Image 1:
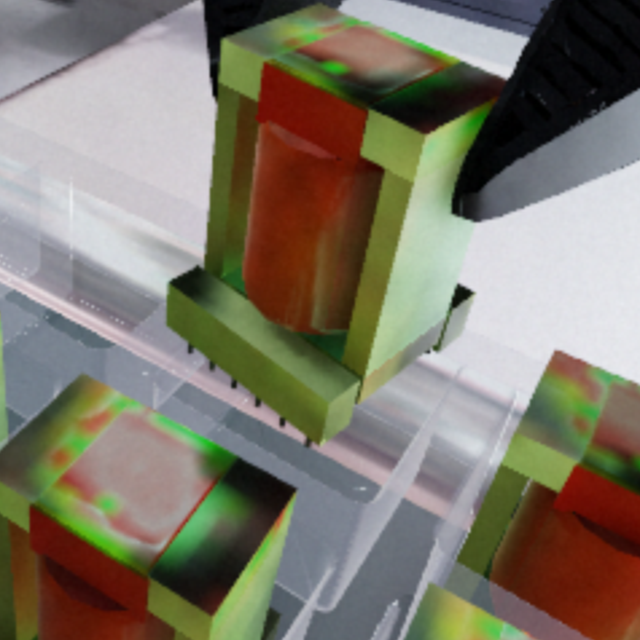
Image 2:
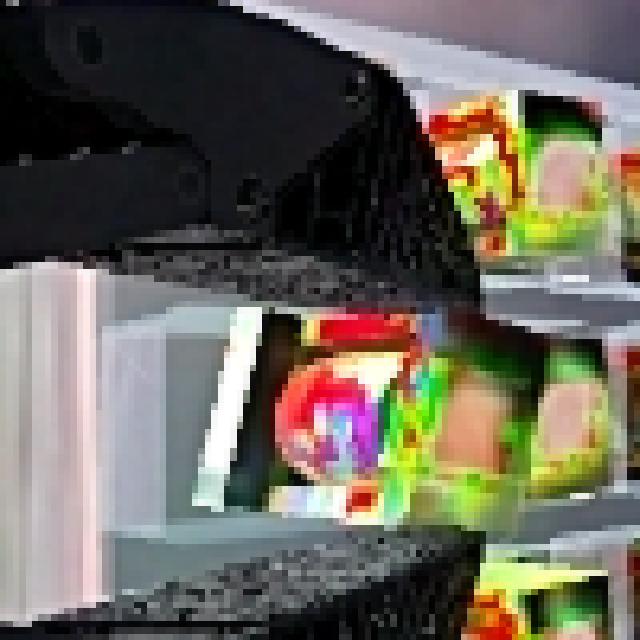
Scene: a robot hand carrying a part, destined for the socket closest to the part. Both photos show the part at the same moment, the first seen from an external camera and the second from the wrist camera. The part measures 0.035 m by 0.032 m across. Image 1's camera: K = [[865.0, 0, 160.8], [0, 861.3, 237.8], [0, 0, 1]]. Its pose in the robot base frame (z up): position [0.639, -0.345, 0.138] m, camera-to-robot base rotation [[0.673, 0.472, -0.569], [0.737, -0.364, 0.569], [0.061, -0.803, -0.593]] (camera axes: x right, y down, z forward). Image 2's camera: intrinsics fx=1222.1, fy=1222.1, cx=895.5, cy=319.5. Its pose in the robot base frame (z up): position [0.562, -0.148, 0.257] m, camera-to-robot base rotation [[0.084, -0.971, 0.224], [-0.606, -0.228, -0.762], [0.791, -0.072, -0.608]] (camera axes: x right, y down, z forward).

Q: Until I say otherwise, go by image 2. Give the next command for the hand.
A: Roll the part 12° counterclockwise, as seen from its tail end. Then slide it straight in.
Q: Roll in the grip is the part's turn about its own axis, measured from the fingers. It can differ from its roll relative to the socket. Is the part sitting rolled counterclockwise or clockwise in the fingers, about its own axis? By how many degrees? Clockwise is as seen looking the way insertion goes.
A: 12° clockwise
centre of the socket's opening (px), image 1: (312, 366)
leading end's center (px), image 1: (309, 352)
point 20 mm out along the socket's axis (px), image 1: (334, 272)
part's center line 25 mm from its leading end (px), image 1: (333, 230)
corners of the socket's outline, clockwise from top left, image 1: (142, 377), (269, 260), (472, 355), (371, 510)
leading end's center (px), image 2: (302, 424)
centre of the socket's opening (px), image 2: (287, 421)
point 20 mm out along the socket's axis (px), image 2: (345, 419)
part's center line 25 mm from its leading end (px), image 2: (382, 423)
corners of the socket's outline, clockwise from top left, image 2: (164, 303), (392, 312), (394, 524), (163, 549)
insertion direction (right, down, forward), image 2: [-0.79, 0.07, 0.61]
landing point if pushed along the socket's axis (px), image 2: (292, 424)
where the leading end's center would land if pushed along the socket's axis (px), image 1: (306, 367)
